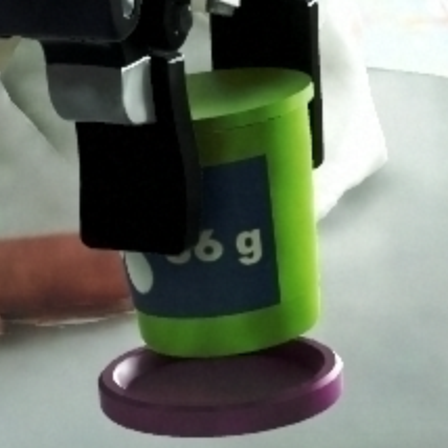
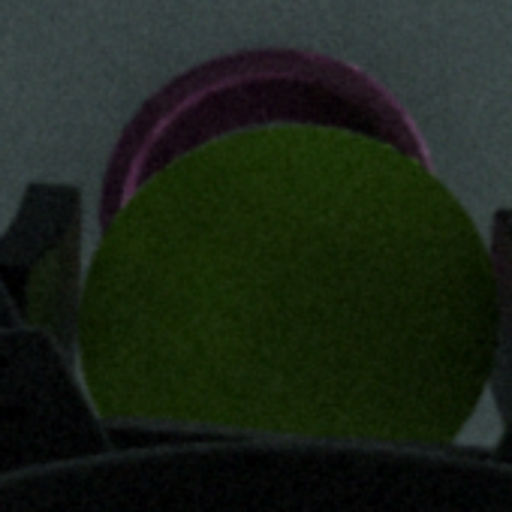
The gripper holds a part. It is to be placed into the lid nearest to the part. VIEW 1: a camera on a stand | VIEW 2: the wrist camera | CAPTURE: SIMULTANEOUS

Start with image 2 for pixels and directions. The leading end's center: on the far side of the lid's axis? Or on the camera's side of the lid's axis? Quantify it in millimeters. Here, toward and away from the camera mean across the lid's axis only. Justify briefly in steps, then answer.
Image 2: leading end at (273, 243), lid at (268, 211)
Image 1: leading end at (231, 328), lid at (219, 366)
Let g be the gap along the axis, d the offset away from image 2's camera, and s the offset to the right in image 2
s ≈ 0.6 mm
In image 2 it looks 4.7 mm out along the axis: 0.26 g + 0.97 d - 0.01 s = 4.7
In image 1 it looks 7.2 mm out along the axis: 0.96 g - 0.1 d + 0.27 s = 7.2
Solving: g = 7.6 mm, d = 2.8 mm
=> 2.8 mm to the far side

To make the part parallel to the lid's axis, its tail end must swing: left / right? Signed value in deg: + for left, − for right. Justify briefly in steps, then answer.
Leading end at (273, 243)
30 mm back along its center line: (273, 297)
If it were straight, that would be at (278, 312)
The difference has a component of 3.5 px left
At about 8.09 px/mm, that's 3.5 / 8.09 = 0.4 mm
Its tail end leans asin(0.4 / 30) = 1° that way, so its leading end points right
=> -1

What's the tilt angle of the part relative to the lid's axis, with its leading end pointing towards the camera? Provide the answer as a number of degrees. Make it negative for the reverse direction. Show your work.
If it were straight, the part would be seen about 16° from end-on
It's seen about 13° from end-on
Its tail end leans 16 - 13 = 3° towards the camera, so its leading end points away from the camera
=> -3
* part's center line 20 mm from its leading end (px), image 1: (217, 229)
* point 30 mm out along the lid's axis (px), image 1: (208, 217)
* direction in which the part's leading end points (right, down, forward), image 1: [0.14, 0.96, 0.23]
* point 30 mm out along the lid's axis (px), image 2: (271, 271)
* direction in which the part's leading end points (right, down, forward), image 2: [0.04, -0.10, 0.99]
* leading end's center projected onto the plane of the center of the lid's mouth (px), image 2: (273, 228)
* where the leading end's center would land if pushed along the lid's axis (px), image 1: (234, 366)

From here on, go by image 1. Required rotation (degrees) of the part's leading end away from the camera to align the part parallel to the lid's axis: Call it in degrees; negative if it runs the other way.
+1
